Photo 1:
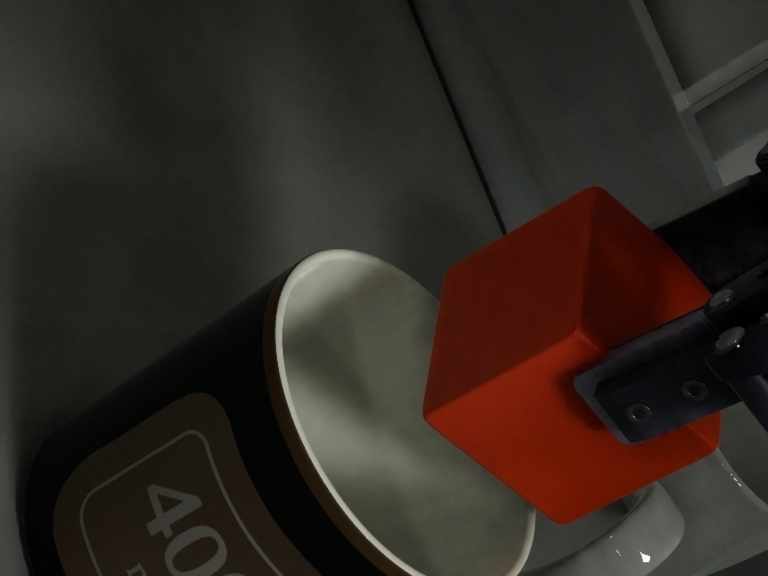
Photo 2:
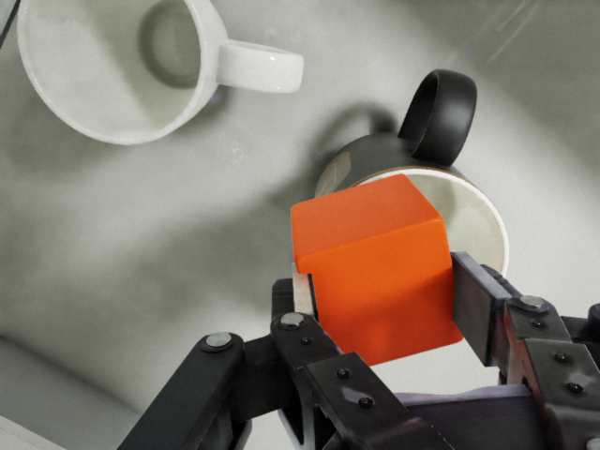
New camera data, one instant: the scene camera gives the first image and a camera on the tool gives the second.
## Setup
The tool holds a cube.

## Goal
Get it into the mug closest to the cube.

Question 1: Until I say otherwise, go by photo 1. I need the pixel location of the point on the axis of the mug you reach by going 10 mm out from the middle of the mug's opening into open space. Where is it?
(442, 399)
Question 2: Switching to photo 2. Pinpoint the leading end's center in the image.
(360, 240)
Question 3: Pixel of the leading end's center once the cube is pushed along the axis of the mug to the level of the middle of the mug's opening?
(358, 233)
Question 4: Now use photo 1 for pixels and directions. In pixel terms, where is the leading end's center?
(501, 398)
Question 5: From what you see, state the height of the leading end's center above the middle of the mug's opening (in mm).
8.6 mm
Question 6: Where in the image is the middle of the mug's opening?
(411, 417)
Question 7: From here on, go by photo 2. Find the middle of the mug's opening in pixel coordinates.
(407, 264)
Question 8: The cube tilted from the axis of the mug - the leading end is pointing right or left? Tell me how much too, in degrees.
left, 5°
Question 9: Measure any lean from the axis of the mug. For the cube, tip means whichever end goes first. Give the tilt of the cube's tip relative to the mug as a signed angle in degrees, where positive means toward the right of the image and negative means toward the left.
-5°
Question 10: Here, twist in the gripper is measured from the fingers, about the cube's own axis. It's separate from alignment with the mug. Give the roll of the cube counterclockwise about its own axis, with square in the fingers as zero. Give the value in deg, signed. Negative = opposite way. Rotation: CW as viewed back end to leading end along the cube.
13
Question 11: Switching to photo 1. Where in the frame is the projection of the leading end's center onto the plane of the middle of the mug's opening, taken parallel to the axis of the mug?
(474, 413)
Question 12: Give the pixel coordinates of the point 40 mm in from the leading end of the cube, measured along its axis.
(626, 331)
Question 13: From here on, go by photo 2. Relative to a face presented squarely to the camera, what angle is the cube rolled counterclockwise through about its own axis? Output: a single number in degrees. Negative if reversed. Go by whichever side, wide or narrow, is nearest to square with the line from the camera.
-7
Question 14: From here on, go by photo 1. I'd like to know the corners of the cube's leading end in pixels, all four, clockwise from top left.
(443, 268), (578, 379), (560, 529), (417, 418)
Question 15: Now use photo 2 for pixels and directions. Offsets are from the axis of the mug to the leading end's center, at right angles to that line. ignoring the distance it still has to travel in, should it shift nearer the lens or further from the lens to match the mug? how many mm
further from the lens, 22.0 mm
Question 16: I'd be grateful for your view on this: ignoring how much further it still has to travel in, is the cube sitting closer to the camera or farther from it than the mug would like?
closer
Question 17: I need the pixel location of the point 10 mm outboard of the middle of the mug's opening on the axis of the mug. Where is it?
(411, 275)
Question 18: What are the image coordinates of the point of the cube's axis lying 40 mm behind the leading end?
(379, 288)
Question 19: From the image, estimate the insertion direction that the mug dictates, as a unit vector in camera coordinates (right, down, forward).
[0.04, -0.37, 0.93]
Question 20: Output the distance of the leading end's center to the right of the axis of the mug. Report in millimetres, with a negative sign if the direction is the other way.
-16.7
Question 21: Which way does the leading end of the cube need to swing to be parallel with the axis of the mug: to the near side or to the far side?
far side
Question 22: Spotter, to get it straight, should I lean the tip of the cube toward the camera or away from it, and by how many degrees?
Away from the camera, 2°
